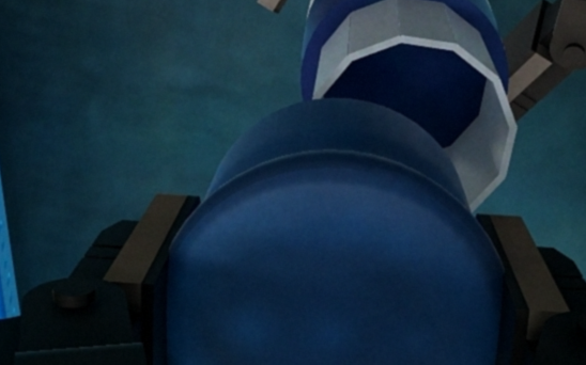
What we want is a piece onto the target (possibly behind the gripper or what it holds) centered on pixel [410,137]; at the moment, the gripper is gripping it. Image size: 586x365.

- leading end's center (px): [336, 222]
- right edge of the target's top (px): [517, 136]
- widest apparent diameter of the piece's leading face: 261 px
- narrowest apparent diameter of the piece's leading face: 238 px
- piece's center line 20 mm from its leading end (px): [333, 275]
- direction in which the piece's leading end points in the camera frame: [0.06, -0.30, 0.95]
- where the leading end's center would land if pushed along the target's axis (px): [339, 180]
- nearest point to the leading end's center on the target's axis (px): [414, 175]

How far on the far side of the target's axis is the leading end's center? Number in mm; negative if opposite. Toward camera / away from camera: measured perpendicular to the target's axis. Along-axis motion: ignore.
+9

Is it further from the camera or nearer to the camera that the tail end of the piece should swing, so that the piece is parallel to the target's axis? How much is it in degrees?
1.8 degrees further

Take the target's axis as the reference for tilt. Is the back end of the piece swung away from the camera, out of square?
No

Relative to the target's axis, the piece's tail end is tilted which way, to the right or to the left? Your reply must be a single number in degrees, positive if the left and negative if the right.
-0.9

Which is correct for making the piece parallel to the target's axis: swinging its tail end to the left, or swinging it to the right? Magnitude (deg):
0.9 degrees left
